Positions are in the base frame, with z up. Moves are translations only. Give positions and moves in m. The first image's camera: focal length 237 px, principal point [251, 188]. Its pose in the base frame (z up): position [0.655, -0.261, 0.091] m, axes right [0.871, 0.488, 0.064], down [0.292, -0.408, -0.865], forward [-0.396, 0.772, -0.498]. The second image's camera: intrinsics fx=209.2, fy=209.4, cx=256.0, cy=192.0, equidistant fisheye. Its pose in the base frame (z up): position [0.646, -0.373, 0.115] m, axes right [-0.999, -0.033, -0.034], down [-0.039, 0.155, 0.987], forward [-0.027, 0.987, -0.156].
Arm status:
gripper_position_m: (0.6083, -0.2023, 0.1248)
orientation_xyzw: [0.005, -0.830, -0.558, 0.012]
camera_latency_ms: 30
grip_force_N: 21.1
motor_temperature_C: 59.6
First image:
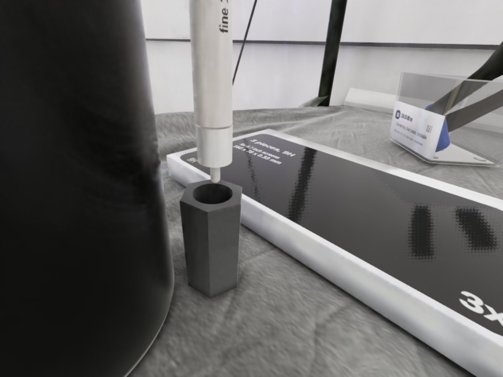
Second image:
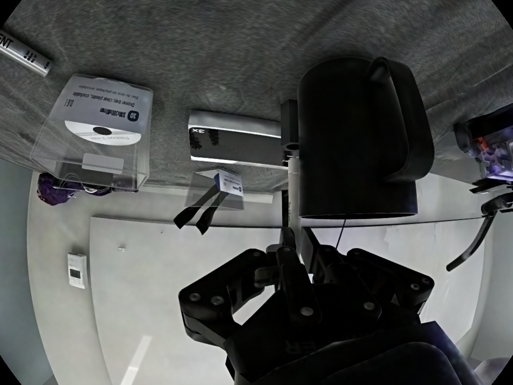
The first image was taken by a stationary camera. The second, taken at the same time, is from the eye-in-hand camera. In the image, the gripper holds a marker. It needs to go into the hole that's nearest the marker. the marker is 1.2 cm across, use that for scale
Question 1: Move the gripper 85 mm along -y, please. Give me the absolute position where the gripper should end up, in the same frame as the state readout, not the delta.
(0.6083, -0.2873, 0.1248)
